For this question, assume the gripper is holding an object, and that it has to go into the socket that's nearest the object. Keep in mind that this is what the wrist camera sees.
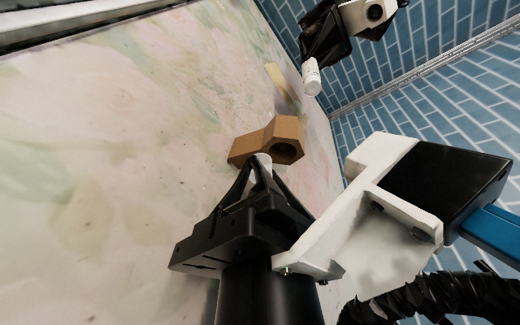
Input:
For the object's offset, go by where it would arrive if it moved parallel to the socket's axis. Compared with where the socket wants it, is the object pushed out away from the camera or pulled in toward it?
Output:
Pushed out

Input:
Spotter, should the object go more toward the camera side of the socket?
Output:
Yes

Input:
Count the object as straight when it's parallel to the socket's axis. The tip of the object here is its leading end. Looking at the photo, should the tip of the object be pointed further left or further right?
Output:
It should be pointed further right.

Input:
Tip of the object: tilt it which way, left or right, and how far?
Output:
7° to the right

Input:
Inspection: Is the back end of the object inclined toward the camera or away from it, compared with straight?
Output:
The back end is inclined 6° toward the camera.

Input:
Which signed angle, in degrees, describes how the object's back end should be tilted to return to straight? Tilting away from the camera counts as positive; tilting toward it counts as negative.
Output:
+6°
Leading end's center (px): (260, 160)
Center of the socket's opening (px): (282, 152)
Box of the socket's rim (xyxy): [268, 142, 296, 161]
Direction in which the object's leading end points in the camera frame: [0.02, -0.72, 0.70]
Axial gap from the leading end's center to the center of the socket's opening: 7.4 mm
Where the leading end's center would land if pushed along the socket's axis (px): (261, 156)
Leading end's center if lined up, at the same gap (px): (282, 157)
